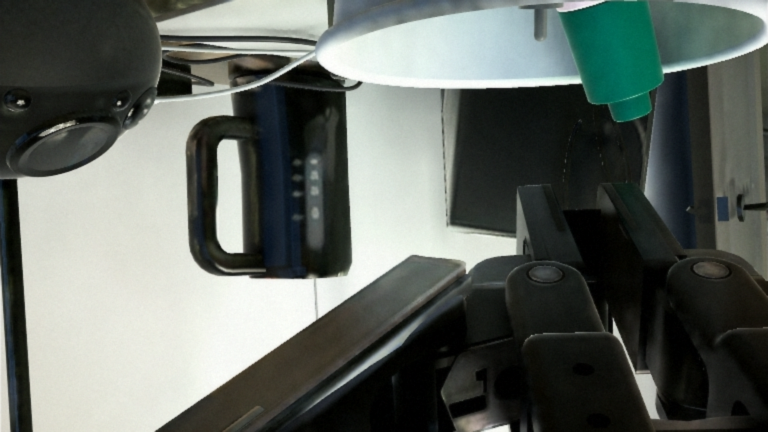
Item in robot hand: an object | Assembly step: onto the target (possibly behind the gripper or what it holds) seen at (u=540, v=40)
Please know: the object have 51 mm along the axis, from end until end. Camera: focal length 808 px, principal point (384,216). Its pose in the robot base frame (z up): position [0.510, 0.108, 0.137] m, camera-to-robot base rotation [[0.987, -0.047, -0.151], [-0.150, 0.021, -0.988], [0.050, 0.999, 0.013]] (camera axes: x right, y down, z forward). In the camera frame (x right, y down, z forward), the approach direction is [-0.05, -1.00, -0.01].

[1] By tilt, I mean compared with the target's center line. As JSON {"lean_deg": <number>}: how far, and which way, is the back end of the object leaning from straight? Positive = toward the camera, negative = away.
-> {"lean_deg": 3}
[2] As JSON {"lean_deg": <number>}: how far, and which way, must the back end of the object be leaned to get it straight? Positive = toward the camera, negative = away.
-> {"lean_deg": -3}
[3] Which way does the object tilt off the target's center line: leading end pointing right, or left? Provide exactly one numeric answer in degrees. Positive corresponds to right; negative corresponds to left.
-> 0
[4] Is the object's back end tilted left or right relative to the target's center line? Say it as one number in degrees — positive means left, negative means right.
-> 0
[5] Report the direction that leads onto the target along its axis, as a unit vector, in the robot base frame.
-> [0.00, 0.00, -1.00]
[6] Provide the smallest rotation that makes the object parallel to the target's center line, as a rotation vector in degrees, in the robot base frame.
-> [3, 1, 0]
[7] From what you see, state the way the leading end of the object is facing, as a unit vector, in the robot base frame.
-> [0.01, -0.06, -1.00]
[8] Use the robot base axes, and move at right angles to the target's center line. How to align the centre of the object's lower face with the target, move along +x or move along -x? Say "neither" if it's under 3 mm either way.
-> -x
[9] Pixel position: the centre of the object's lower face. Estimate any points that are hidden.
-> (573,210)
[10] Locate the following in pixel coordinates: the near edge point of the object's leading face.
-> (573,209)
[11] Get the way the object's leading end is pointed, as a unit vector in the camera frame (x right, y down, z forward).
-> [-0.03, -1.00, 0.04]
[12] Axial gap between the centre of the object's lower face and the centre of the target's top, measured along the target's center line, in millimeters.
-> 34.9 mm
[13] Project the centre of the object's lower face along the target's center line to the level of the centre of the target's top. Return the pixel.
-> (565,38)
